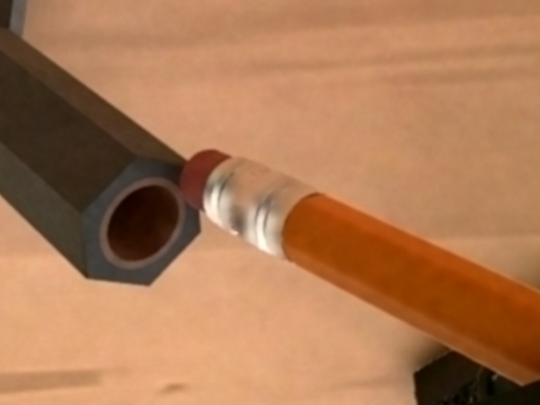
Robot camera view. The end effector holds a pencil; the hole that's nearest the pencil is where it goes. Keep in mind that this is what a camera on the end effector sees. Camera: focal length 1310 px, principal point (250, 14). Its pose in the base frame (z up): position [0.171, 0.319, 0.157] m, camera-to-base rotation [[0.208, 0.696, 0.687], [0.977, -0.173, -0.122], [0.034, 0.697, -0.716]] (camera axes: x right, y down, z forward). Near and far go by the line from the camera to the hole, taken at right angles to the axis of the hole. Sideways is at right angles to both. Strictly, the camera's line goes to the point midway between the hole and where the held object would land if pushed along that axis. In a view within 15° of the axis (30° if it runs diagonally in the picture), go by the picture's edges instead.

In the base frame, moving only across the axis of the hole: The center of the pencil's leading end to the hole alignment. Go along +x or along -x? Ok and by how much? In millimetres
+x, 2 mm
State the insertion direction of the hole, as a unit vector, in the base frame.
[0.19, -0.60, -0.78]
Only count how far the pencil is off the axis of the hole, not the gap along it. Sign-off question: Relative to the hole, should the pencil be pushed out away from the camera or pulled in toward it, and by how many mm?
In toward the camera, 1 mm
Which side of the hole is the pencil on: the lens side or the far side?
the far side
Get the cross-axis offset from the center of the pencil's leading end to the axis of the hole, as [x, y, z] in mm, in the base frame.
[1.5, -6.1, 5.0]
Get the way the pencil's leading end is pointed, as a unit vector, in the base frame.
[0.26, -0.66, -0.70]
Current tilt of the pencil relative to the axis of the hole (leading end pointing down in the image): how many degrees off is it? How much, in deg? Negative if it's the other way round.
7
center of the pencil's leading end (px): (201, 176)
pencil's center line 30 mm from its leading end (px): (392, 269)
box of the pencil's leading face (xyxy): [176, 146, 225, 205]
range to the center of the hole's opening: 14.6 cm
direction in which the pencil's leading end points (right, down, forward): [-0.62, -0.20, 0.76]
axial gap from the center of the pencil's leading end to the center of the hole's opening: 2 mm
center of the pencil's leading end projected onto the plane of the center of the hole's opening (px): (193, 170)
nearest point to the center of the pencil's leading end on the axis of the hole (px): (150, 229)
